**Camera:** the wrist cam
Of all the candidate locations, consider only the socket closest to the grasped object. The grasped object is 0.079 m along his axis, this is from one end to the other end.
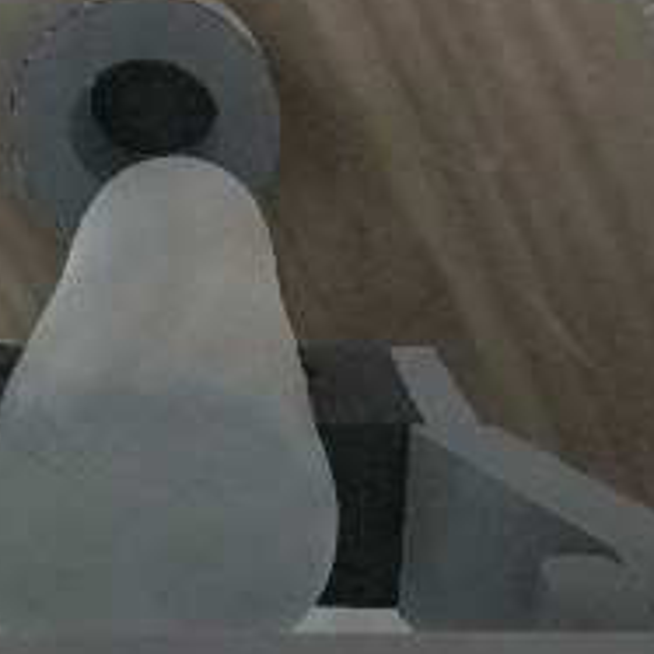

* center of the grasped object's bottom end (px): (175, 234)
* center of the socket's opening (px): (145, 128)
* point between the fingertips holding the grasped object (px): (160, 399)

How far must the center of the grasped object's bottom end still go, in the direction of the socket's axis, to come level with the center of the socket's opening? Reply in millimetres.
Unclear when looking along the axis: probably 17 to 36 mm. A side view would settle it.
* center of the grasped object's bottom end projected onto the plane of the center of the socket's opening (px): (181, 179)
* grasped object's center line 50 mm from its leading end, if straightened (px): (158, 386)

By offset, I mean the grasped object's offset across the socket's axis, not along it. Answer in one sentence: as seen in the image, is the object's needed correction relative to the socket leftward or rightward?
Its needed correction is leftward.

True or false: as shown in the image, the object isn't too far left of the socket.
True

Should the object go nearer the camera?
Yes

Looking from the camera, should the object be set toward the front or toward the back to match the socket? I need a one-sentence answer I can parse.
It should be set toward the front.

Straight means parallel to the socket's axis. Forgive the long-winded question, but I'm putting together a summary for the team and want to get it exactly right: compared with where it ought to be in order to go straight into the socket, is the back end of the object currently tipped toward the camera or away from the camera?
Toward

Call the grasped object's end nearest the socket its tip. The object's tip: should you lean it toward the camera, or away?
toward
